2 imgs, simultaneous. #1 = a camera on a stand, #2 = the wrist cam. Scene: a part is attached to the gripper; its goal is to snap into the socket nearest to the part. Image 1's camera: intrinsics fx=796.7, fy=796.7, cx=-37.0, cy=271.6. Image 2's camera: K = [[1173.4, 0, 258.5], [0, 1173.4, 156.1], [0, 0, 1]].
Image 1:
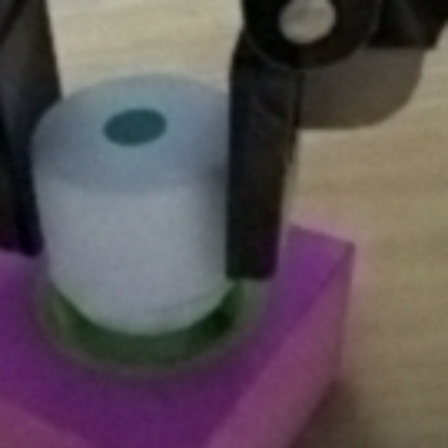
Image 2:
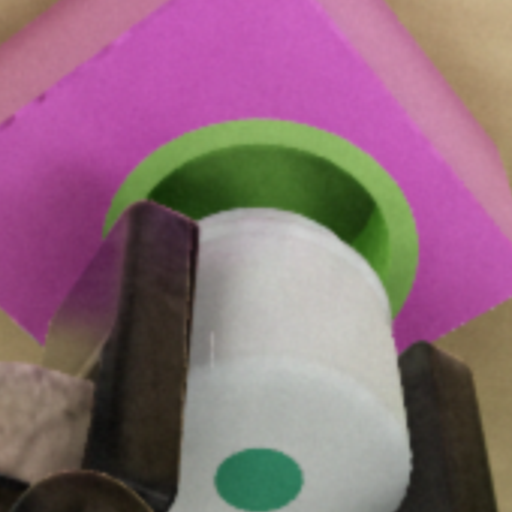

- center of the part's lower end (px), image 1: x=146, y=275
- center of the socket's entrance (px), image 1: x=146, y=287
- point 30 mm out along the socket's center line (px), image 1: x=129, y=139
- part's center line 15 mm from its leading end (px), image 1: x=140, y=203
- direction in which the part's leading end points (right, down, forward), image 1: [0.21, 0.72, 0.66]
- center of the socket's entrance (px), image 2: x=259, y=257
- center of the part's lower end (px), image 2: x=255, y=297
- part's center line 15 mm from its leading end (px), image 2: x=257, y=384
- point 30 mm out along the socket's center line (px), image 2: x=257, y=435
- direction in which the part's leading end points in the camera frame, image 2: [-0.02, -0.51, 0.86]
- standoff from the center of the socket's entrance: 5 mm
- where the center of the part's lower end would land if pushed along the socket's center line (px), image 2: x=255, y=273
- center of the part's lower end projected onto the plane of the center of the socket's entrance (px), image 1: x=148, y=296
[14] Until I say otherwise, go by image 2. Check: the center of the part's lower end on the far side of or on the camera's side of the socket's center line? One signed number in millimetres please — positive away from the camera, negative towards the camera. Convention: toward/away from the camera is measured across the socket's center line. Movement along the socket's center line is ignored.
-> 2
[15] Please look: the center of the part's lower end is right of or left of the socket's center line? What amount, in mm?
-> 0 mm
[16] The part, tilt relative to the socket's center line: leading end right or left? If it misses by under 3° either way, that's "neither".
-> neither
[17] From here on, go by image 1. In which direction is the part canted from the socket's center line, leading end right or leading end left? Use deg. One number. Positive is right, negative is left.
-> -1
